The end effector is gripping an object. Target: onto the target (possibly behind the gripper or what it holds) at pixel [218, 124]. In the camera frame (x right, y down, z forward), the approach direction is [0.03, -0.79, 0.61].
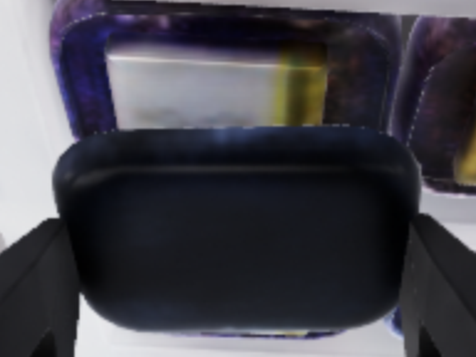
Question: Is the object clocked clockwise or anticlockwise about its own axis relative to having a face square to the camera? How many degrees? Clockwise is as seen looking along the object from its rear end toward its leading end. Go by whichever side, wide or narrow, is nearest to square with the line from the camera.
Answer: anticlockwise, 4.7°

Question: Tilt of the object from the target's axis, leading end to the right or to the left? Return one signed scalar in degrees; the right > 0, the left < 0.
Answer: -0.7

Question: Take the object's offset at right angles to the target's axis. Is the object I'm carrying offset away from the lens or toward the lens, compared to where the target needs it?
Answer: It's offset away from the lens.

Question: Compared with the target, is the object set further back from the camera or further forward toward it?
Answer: Further back

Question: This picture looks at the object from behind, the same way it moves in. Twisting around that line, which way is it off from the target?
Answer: Counterclockwise.

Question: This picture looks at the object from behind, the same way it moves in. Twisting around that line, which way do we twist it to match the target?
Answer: Clockwise.

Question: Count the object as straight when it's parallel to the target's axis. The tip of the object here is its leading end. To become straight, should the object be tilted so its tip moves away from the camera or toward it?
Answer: It should be tilted so its tip moves toward the camera.

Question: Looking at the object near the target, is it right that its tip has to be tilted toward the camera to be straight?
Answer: Yes
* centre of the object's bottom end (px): (240, 234)
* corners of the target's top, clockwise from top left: (101, 56), (330, 65), (316, 182), (123, 174)
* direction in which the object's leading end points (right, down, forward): [0.00, -0.66, 0.75]

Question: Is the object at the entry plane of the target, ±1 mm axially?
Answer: no
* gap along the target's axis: 15.7 mm
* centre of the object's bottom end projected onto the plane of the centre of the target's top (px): (246, 138)
